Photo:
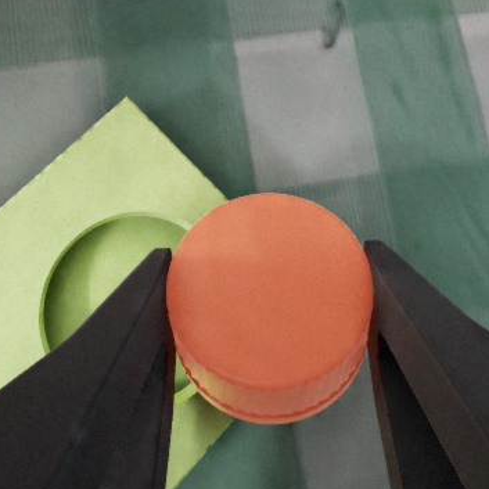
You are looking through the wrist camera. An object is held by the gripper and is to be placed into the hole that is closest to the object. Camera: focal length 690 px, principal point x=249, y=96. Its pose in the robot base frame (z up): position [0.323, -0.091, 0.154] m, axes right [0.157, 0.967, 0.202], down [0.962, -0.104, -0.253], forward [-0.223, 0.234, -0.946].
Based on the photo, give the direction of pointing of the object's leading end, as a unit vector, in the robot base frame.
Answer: [0.44, 0.15, -0.89]

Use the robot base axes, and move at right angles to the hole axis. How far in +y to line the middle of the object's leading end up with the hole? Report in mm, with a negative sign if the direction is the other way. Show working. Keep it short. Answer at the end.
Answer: Move right ≈ -21.7 mm, along [0.16, 0.99, 0.00]
Move down in the image ≈ -1.7 mm, along [0.99, -0.16, 0.00]
y: -21.7 × 0.99 + -1.7 × -0.16 = -21.2 mm
Final answer: -21.2

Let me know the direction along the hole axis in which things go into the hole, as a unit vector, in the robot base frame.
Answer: [0.00, 0.00, -1.00]

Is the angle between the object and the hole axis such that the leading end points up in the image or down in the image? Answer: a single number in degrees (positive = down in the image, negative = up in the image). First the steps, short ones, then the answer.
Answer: Leading end at x=270, y=320
10 mm back along its center line: x=269, y=297
If it were straight, that would be at x=285, y=324
The difference has a component of 26.9 px up in the image
At about 6.58 px/mm, that's 26.9 / 6.58 = 4.1 mm
Its tail end leans asin(4.1 / 10) = 24° that way, so its leading end points down in the image
Final answer: +24

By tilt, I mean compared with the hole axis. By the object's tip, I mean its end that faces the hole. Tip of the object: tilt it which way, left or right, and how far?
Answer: 13° to the left

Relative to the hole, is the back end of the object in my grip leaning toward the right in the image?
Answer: No

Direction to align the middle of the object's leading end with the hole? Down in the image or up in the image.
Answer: Up

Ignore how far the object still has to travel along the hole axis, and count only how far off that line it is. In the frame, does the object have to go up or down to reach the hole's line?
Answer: It has to go up in the frame.

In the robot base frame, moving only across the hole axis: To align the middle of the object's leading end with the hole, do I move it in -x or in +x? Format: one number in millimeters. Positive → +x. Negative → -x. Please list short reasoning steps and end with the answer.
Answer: Move right ≈ -21.7 mm, along [0.16, 0.99, 0.00]
Move down in the image ≈ -1.7 mm, along [0.99, -0.16, 0.00]
x: -21.7 × 0.16 + -1.7 × 0.99 = -5.2 mm
Final answer: -5.2

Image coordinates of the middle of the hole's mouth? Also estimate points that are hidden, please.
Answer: x=140, y=309

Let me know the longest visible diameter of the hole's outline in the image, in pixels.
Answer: 207 px

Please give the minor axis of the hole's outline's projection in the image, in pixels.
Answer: 194 px

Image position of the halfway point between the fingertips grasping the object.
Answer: x=268, y=272

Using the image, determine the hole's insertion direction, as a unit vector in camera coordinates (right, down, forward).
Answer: [-0.20, 0.25, 0.95]

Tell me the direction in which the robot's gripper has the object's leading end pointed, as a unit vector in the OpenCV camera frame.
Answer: [0.04, 0.63, 0.78]

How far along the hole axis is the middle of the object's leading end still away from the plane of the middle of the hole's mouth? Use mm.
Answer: Can't tell exactly from nearly end-on: probably 3 to 17 mm. A look from the side would help.

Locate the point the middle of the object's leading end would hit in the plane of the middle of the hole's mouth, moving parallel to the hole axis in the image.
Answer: x=259, y=318

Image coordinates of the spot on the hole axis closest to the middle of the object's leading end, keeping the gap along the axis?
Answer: x=143, y=311

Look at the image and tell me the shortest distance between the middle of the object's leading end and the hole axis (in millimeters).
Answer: 21.7 mm
